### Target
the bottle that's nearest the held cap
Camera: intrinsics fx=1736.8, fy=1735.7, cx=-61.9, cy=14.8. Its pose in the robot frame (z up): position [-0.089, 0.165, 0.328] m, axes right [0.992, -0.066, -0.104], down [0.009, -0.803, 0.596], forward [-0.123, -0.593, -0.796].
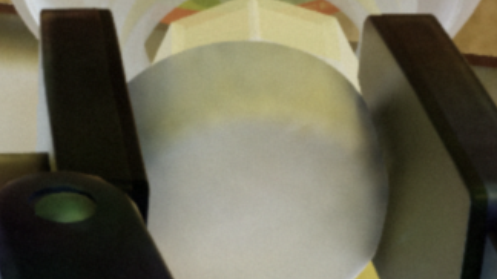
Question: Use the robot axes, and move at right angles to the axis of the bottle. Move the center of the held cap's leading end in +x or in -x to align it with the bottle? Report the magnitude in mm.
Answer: +x, 3 mm
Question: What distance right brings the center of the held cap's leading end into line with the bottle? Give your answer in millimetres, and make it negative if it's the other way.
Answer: 3
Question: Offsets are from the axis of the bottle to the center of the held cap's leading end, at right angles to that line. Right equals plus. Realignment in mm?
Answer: 3 mm
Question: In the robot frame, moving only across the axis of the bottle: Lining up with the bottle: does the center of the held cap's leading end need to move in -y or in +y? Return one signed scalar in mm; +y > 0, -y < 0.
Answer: 0
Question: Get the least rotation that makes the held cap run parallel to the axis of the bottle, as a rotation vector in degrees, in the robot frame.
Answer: [3, -5, 0]
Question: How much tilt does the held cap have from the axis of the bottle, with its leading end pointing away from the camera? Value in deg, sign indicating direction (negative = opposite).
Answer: 2
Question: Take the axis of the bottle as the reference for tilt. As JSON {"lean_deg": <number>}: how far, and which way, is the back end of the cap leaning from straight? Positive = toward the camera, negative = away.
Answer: {"lean_deg": 2}
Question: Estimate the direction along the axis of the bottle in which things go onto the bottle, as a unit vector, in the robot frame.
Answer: [0.00, 0.00, -1.00]
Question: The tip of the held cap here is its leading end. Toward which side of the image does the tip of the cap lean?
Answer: Left
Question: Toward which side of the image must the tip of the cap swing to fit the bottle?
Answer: Right
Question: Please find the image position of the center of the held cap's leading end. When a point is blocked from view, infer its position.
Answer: [230, 154]
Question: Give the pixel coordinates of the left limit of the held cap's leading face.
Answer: [89, 169]
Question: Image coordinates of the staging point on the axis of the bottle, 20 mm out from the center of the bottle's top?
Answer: [266, 269]
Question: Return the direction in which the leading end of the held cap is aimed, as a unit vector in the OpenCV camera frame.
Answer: [0.01, -0.56, 0.83]
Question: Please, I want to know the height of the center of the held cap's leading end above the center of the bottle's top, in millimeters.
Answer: 4 mm
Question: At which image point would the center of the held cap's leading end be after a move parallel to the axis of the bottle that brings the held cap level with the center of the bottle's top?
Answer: [229, 130]
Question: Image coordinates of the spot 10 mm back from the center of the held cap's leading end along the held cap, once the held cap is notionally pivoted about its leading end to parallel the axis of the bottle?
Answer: [234, 224]
